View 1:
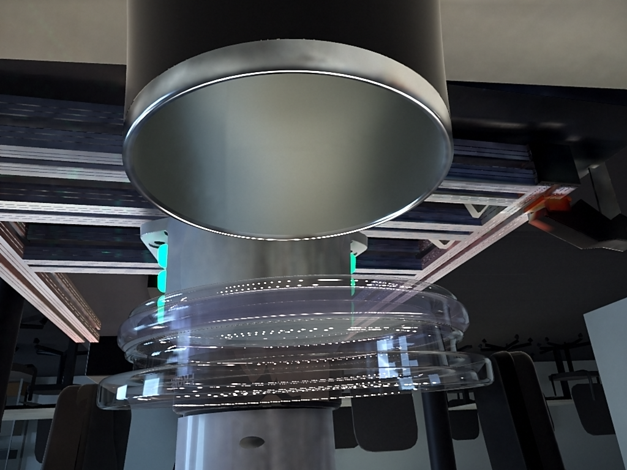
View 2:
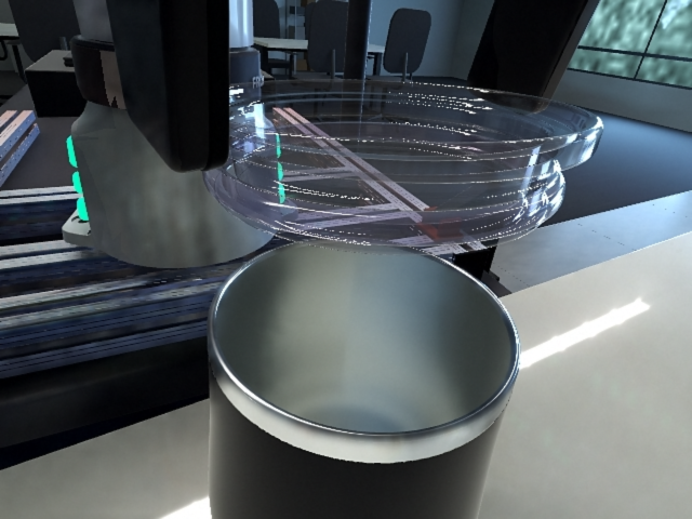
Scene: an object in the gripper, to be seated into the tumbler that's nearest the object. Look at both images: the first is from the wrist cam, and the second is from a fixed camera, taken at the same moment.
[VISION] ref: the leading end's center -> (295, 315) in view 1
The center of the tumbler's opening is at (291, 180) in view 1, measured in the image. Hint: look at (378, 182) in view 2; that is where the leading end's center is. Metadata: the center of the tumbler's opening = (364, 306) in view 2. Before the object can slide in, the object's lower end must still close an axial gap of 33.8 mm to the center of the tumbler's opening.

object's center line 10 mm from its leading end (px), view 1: (297, 361)
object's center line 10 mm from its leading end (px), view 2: (381, 136)
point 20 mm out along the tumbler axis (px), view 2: (373, 239)
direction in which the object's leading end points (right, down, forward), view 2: [-0.03, 0.88, 0.48]
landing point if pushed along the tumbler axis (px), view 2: (362, 305)
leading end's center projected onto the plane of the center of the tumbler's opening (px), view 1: (291, 181)

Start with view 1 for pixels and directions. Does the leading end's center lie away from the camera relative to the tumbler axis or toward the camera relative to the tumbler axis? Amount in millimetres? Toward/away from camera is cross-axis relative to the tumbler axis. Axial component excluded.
away, 0.6 mm

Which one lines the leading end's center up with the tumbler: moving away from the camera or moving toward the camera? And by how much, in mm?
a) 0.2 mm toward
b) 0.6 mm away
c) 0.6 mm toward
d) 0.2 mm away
c

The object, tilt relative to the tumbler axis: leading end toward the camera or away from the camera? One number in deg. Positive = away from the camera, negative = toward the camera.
-3

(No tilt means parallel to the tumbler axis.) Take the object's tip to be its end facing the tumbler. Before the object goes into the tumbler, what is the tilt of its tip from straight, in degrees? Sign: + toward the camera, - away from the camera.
+3°

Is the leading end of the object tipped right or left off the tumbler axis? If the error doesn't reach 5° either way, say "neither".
neither
